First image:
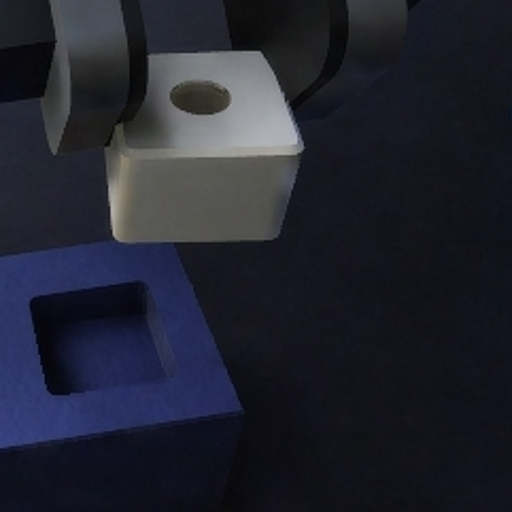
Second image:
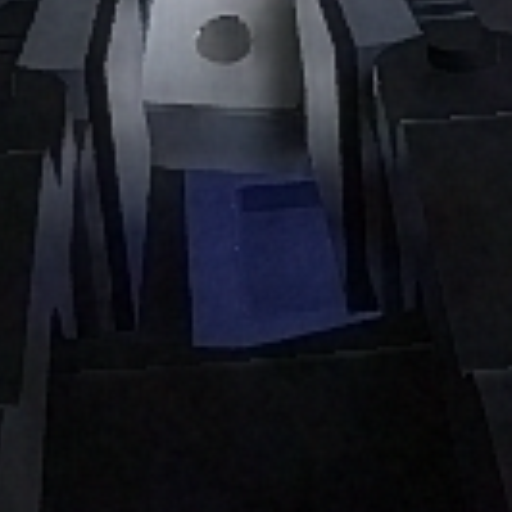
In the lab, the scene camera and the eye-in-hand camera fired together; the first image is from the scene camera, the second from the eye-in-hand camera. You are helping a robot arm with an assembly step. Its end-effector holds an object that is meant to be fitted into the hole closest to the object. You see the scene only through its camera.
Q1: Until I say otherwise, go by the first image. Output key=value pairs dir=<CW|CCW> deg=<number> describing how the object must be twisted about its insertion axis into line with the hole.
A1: dir=CCW deg=9.4
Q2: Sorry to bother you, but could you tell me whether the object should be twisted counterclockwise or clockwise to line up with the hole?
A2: Counterclockwise
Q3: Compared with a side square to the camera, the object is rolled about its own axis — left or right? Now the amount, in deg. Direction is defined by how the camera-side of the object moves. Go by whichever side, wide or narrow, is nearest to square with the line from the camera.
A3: right, 13.1 degrees
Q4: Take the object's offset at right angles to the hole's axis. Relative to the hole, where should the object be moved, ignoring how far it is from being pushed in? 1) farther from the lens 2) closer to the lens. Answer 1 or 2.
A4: 1
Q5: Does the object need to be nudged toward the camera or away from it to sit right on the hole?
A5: Away from it
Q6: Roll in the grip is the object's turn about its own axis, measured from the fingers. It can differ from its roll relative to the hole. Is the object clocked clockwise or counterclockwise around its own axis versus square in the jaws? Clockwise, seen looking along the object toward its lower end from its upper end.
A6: clockwise
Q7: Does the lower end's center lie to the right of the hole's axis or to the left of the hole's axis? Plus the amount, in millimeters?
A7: right, 8.8 mm
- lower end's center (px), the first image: [185, 190]
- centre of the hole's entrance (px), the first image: [100, 334]
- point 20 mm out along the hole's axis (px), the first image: [103, 227]
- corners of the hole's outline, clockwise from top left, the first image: [27, 297], [146, 279], [181, 376], [48, 397]
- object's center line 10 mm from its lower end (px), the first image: [197, 114]
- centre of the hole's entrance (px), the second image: [309, 244]
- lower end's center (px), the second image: [231, 105]
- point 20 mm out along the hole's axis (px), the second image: [310, 164]
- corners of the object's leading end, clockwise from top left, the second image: [163, 37], [315, 44], [305, 178], [142, 168]
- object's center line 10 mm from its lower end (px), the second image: [226, 51]
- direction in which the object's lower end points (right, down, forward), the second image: [0.04, 0.66, 0.75]
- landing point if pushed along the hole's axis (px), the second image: [240, 222]
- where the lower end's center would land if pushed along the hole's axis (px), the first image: [165, 347]
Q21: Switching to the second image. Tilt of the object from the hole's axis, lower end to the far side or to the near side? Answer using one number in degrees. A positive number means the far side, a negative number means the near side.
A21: -1.2
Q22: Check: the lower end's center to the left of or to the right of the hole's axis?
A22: left
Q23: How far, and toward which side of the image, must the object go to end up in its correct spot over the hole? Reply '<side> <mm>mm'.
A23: right 8.2mm
